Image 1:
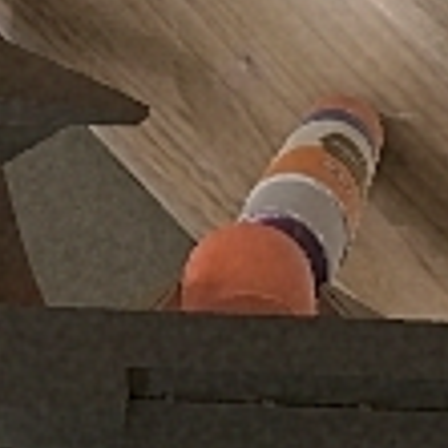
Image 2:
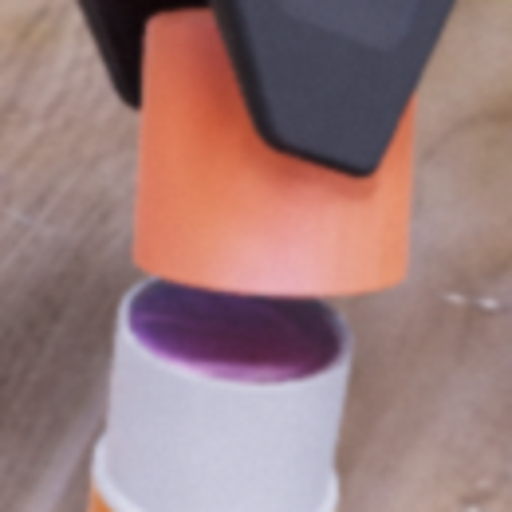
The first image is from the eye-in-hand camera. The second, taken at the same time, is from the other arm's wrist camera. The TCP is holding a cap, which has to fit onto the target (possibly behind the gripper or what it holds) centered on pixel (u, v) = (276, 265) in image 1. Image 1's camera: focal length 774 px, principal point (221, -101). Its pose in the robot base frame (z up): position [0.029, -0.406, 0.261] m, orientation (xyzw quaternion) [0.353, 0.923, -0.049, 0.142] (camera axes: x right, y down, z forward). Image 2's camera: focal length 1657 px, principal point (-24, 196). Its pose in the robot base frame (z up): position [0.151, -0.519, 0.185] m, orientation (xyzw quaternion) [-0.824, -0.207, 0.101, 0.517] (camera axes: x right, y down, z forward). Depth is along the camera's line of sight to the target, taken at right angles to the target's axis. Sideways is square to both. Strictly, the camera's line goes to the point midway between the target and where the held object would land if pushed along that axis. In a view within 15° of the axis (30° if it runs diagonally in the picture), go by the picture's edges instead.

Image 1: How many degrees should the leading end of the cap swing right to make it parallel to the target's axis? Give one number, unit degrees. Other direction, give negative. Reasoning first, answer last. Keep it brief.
Leading end at (248, 284)
10 mm back along its center line: (248, 313)
If it were straight, that would be at (234, 308)
The difference has a component of 14.4 px right
At about 5.32 px/mm, that's 14.4 / 5.32 = 2.7 mm
Its rear end leans asin(2.7 / 10) = 16° that way, so its leading end points left
Answer: 16
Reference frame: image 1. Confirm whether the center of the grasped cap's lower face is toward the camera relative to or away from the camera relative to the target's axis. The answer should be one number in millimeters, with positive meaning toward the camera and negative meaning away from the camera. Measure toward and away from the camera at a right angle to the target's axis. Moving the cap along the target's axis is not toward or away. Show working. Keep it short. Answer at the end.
Image 1: leading end at (248, 284), target at (276, 265)
Image 2: leading end at (267, 264), target at (235, 322)
Let g be the gap along the axis, d the offset away from image 1's camera, and s the offset to the right in image 1
s ≈ -3.5 mm
In image 1 it looks 6.0 mm out along the axis: 0.48 g + 0.88 d + 0.02 s = 6.0
In image 2 it looks 6.2 mm out along the axis: 0.87 g + 0.06 d + 0.49 s = 6.2
Solving: g = 9.0 mm, d = 2.0 mm
Answer: -2.0
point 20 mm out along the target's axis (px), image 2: (258, 149)
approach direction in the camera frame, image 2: [-0.05, 0.89, 0.44]
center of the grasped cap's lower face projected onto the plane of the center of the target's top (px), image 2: (256, 341)
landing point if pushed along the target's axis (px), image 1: (258, 264)
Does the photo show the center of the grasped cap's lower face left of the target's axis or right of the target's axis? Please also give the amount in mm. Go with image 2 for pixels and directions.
2.4 mm right
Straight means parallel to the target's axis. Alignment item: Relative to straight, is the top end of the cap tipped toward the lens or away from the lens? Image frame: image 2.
The top end is tipped 15° away from the lens.
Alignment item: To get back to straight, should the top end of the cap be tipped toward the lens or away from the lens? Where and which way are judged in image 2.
The top end should be tipped 15° toward the lens.
